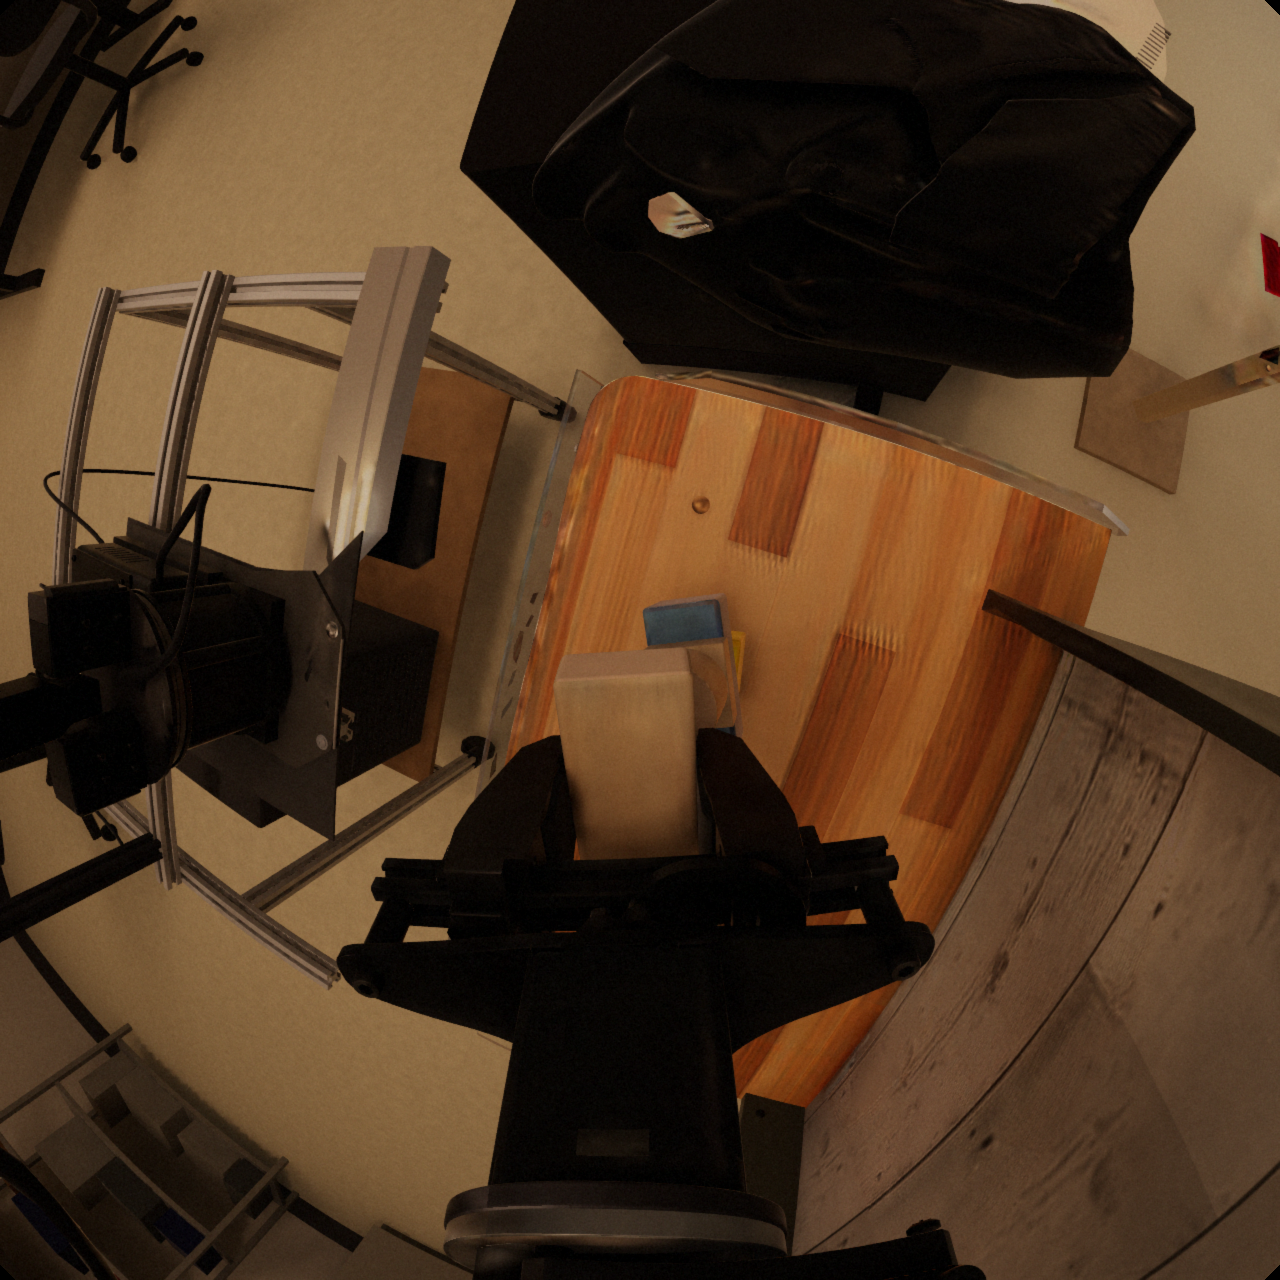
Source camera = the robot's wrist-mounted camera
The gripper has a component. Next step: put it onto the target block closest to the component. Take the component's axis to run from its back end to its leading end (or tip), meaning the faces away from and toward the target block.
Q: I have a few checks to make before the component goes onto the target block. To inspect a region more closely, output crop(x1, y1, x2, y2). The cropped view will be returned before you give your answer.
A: crop(520, 620, 870, 970)
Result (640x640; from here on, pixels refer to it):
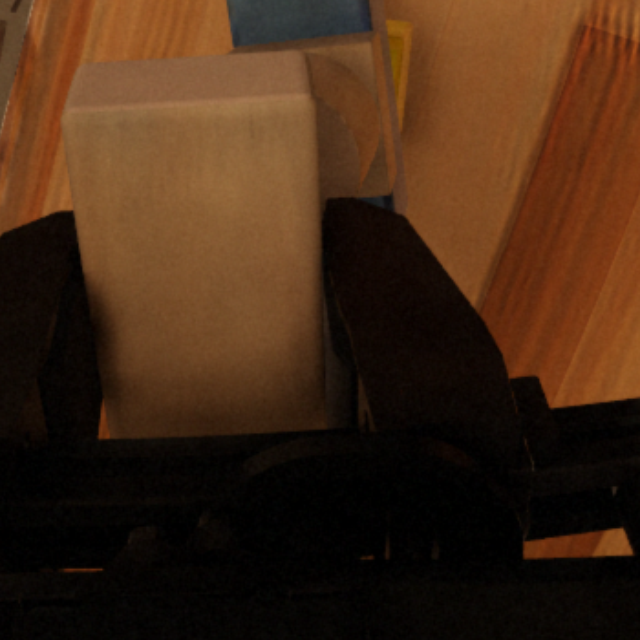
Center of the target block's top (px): (274, 166)
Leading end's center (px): (209, 263)
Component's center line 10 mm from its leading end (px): (208, 305)
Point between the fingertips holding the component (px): (209, 273)
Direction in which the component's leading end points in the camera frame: [0.00, -0.37, 0.93]
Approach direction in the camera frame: [0.24, -0.15, 0.96]
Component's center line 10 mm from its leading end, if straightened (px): (189, 289)
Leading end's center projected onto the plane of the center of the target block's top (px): (269, 181)
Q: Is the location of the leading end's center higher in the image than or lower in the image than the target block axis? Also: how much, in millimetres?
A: 3 mm lower
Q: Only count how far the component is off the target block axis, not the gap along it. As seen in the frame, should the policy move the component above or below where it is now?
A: Above
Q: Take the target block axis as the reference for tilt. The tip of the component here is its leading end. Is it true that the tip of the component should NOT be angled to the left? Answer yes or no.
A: yes
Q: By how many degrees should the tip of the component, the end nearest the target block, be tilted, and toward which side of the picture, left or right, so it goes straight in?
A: 14° to the right
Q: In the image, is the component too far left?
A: Yes
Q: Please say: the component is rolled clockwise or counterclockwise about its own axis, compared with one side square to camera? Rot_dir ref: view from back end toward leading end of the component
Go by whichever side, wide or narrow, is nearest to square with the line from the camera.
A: Counterclockwise
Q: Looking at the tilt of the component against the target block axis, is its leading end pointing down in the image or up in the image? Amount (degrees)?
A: 13 deg up
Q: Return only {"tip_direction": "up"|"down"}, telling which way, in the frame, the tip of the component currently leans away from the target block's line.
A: {"tip_direction": "up"}
